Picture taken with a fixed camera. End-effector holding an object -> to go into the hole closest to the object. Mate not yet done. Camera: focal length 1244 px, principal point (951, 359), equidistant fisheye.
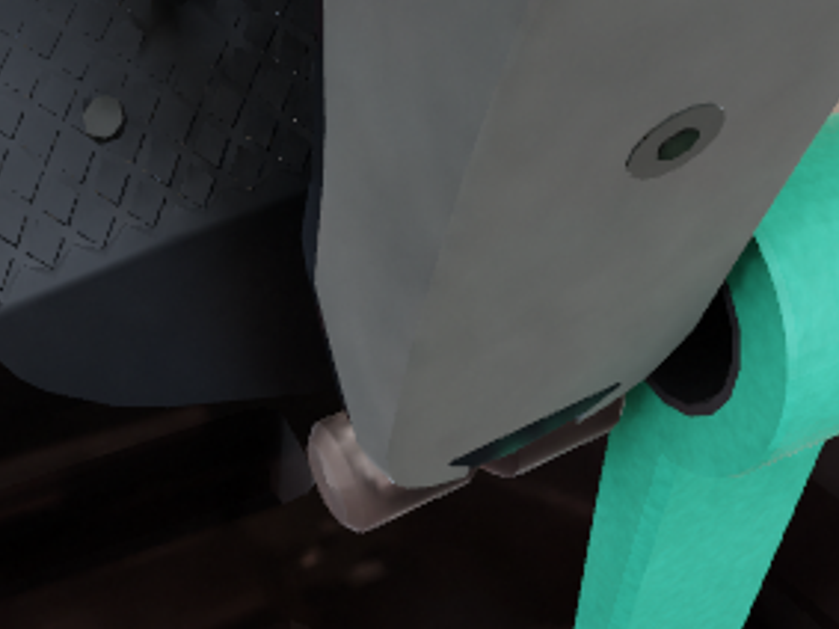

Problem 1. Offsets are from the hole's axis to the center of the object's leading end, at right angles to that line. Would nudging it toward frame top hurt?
No

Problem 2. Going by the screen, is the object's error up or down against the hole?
The error is down on the screen.

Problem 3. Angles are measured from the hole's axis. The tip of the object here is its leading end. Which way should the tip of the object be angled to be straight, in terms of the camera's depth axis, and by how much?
Away from the camera, 3°

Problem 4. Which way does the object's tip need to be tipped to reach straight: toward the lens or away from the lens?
Away from the lens, by 3°.

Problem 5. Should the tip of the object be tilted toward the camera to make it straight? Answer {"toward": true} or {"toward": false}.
{"toward": false}

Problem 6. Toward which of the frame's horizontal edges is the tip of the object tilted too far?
Toward the top edge

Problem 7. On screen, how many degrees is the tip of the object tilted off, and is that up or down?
5°, up

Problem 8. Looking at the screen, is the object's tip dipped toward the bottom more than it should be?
No

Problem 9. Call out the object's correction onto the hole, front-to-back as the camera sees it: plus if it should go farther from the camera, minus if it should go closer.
-9.4 mm

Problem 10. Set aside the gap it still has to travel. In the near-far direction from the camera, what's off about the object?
It's too far from the camera.

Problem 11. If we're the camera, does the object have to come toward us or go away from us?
toward us
